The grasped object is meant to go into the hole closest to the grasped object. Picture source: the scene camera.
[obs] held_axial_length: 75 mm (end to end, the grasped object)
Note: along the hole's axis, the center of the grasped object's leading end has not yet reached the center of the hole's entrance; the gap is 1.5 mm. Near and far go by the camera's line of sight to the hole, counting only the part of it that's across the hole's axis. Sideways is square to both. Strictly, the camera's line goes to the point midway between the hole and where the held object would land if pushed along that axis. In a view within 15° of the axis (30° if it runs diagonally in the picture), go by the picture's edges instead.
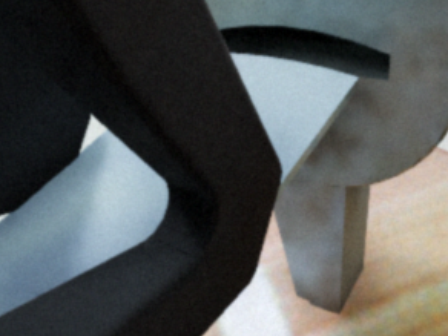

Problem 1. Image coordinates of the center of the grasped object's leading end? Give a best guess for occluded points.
(269, 64)
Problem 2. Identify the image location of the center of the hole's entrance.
(283, 46)
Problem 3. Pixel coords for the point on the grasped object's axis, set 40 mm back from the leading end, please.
(108, 233)
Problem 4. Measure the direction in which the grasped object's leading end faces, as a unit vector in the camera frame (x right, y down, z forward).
[0.52, -0.59, 0.61]
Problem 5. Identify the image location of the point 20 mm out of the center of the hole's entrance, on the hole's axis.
(215, 99)
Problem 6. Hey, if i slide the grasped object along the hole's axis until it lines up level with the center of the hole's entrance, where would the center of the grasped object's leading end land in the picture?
(274, 61)
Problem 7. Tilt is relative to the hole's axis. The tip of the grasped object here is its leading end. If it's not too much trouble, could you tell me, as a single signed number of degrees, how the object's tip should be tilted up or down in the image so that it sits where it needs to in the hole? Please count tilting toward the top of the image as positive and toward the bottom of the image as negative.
-6°
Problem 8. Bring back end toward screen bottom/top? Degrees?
Toward screen top, 6°
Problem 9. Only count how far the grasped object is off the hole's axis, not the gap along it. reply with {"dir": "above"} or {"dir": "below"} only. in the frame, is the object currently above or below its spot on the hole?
{"dir": "below"}
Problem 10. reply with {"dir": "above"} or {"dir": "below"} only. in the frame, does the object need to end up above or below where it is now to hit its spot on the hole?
{"dir": "above"}
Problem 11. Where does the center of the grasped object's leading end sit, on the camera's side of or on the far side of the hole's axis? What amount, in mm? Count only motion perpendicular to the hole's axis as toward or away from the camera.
far side, 3.9 mm
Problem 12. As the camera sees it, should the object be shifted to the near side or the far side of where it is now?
the near side
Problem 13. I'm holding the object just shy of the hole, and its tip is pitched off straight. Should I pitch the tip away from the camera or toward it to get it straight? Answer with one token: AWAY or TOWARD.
AWAY
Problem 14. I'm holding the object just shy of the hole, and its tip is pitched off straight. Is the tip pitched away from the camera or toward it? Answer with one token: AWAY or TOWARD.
TOWARD
